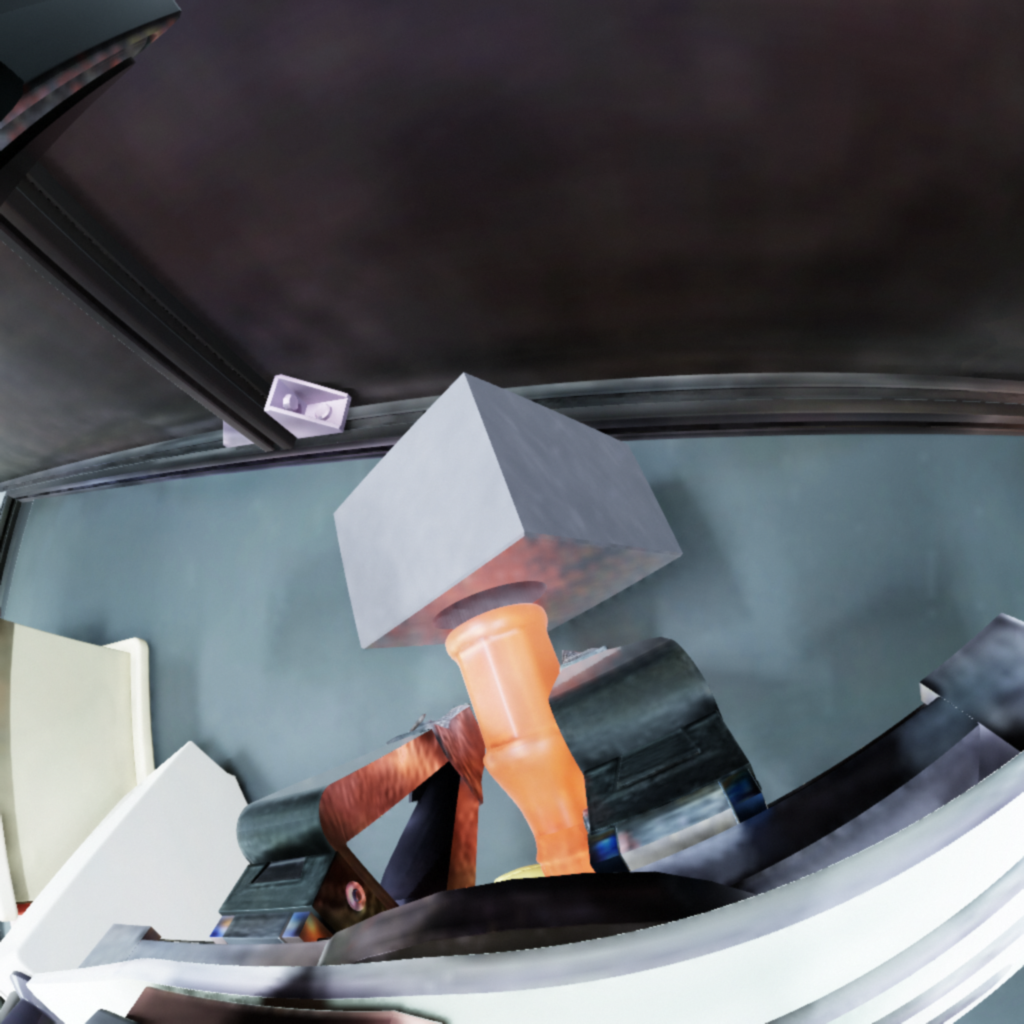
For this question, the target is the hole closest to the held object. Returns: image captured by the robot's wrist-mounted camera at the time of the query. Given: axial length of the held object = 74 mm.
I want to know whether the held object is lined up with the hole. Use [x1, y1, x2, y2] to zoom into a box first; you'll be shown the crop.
[260, 500, 670, 910]
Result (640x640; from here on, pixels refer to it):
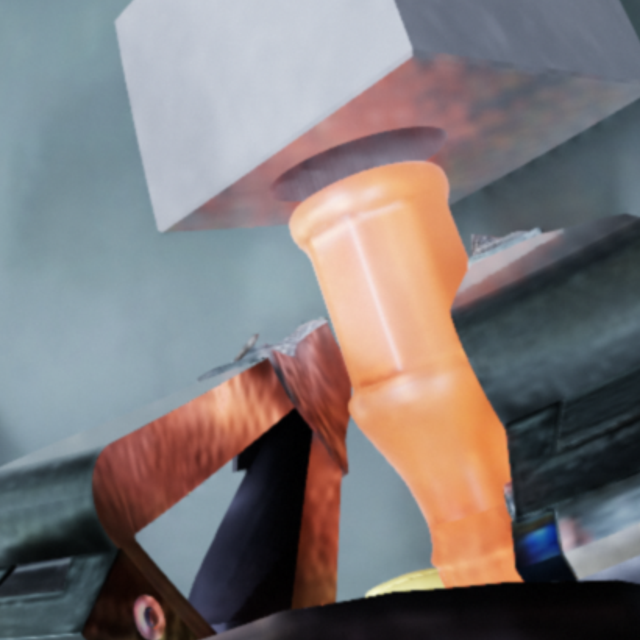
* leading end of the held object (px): (364, 194)
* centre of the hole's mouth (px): (358, 167)
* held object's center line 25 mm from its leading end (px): (410, 320)
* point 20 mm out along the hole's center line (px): (396, 278)
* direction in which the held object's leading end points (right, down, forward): [-0.33, -0.82, 0.47]
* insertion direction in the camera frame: [-0.32, -0.85, 0.42]
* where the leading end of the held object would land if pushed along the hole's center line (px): (362, 187)
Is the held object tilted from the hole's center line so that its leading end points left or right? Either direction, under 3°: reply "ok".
ok
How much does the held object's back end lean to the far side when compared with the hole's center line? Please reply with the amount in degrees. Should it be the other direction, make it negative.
-3.1
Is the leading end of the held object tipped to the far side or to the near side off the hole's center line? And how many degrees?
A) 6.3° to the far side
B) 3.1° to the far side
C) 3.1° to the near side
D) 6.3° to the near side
B
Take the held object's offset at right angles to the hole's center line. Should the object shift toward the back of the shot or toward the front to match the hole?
Toward the front
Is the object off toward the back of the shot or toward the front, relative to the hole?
Toward the back
